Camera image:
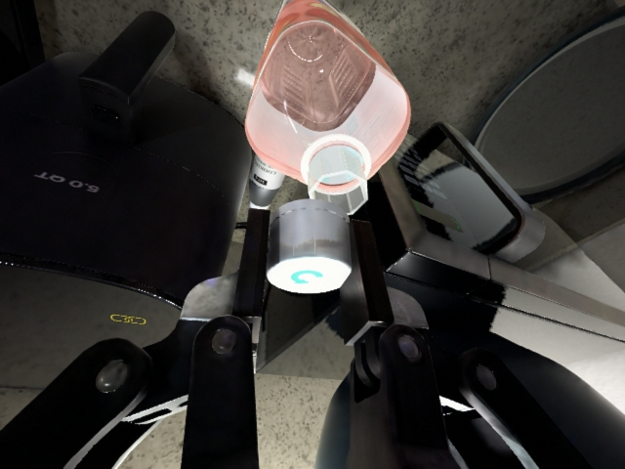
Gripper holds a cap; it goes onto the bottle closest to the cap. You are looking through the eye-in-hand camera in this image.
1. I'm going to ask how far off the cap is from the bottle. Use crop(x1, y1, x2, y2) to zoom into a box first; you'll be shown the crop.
crop(200, 100, 430, 330)
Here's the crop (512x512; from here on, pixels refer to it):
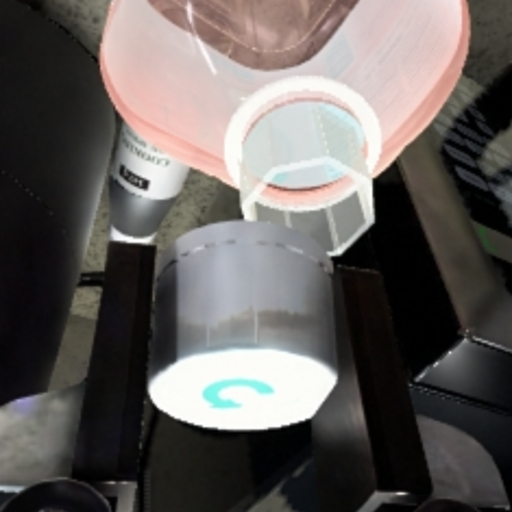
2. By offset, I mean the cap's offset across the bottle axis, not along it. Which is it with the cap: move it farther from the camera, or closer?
Move it closer to the camera, 3 mm.
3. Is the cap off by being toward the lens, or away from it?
Away from the lens, 3 mm.
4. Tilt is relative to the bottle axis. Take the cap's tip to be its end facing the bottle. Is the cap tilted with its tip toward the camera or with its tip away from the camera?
It's tilted 7° with its tip toward the camera.
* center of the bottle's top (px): [308, 213]
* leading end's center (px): [245, 277]
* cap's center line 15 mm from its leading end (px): [246, 351]
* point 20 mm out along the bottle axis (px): [323, 293]
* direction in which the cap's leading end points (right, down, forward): [-0.01, -0.83, 0.56]
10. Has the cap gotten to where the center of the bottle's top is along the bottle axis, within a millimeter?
no
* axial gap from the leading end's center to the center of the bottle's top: 11 mm
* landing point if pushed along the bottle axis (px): [242, 235]
